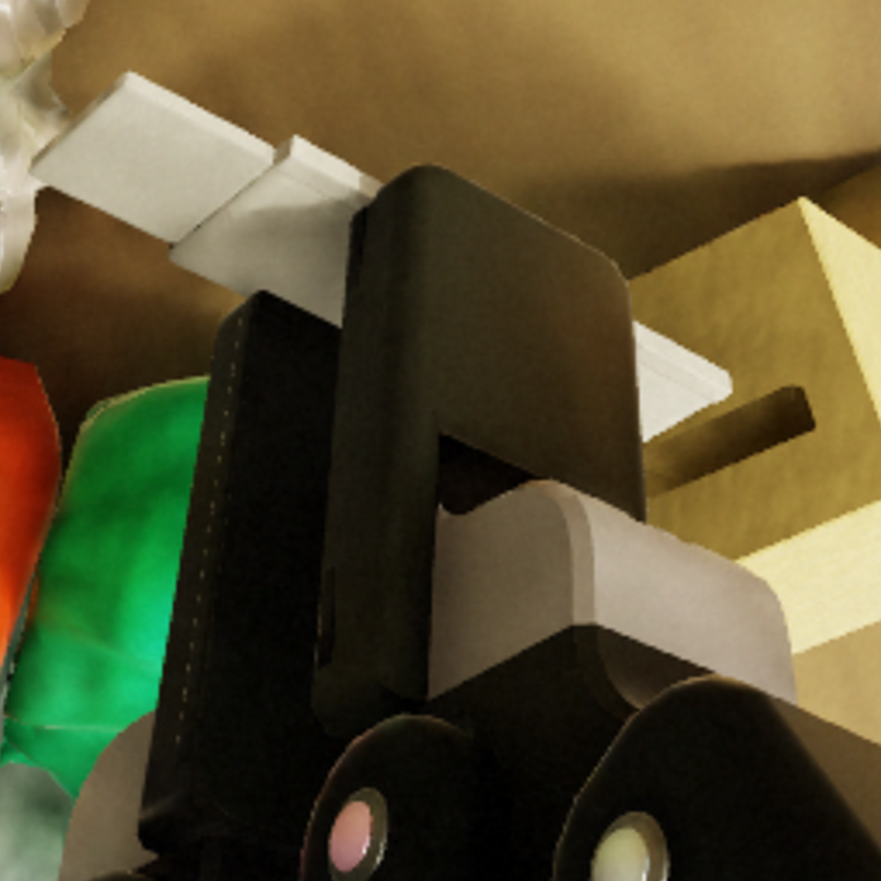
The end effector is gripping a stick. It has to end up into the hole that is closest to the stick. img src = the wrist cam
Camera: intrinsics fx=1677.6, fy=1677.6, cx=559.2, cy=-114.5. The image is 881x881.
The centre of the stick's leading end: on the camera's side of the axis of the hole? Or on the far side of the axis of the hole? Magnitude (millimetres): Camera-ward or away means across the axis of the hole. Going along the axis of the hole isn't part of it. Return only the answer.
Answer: Far side, 1.6 mm

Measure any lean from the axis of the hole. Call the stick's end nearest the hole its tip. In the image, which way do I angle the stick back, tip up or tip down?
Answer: Tip up
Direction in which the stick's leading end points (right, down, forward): [0.73, 0.51, 0.46]
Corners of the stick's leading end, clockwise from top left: (598, 448), (731, 370), (734, 394), (599, 472)
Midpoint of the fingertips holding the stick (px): (432, 295)
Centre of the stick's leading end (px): (664, 422)
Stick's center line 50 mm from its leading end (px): (149, 159)
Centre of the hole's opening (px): (719, 443)
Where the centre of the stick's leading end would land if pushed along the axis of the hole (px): (703, 436)

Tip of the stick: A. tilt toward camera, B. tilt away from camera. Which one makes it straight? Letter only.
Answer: B

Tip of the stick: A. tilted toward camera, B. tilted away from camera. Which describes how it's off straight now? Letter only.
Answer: A
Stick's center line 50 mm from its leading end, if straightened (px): (284, 287)

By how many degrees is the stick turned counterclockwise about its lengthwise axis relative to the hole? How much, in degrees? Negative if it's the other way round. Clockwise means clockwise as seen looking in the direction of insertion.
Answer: -1.7
